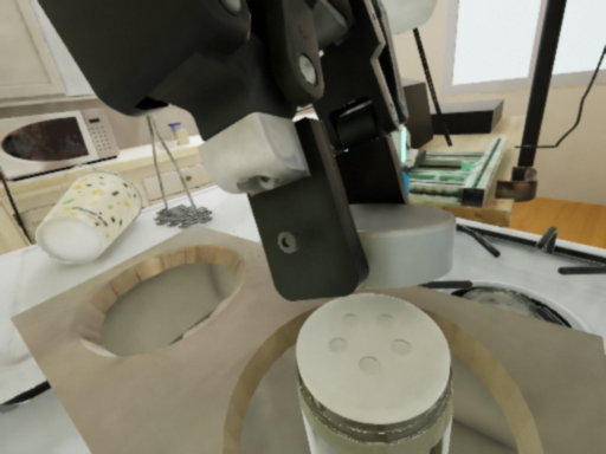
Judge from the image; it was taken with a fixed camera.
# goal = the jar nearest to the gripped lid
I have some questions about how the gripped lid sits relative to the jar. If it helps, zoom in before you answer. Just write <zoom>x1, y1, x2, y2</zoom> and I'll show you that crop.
<zoom>200, 94, 560, 454</zoom>
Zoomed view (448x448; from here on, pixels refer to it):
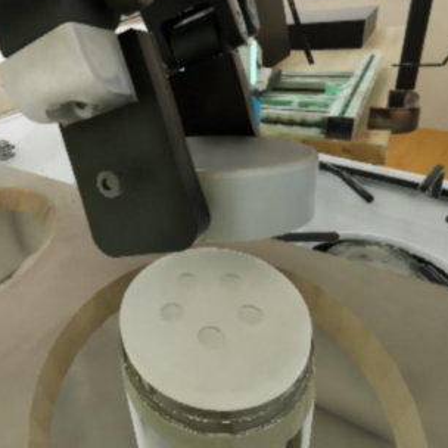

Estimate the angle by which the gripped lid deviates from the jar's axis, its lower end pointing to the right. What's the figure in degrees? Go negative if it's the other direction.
-3

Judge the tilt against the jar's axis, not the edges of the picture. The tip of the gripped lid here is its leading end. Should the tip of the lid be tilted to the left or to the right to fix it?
The tip should be tilted to the right.

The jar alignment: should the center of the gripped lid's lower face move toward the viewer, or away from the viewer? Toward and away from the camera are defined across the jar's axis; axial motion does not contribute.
Toward

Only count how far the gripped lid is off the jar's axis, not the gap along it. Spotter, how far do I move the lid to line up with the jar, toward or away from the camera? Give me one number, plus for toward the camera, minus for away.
+17.1 mm

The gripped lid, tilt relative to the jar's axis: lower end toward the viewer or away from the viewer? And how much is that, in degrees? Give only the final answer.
Toward, 14 deg

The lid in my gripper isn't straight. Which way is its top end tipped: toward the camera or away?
Away from the camera.

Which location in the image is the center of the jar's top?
[209, 303]

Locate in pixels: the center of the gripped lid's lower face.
[210, 203]

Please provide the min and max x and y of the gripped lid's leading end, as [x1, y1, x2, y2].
[117, 179, 315, 242]

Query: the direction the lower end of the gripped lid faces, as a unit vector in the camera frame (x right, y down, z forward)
[0.05, 0.98, 0.21]

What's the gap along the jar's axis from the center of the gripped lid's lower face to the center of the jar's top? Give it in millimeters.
14.5 mm

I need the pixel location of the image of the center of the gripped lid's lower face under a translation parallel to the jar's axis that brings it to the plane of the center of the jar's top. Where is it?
[213, 251]

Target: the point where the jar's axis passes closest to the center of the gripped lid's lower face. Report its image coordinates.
[205, 250]

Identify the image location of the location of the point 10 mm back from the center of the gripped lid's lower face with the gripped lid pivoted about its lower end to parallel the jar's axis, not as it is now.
[208, 165]
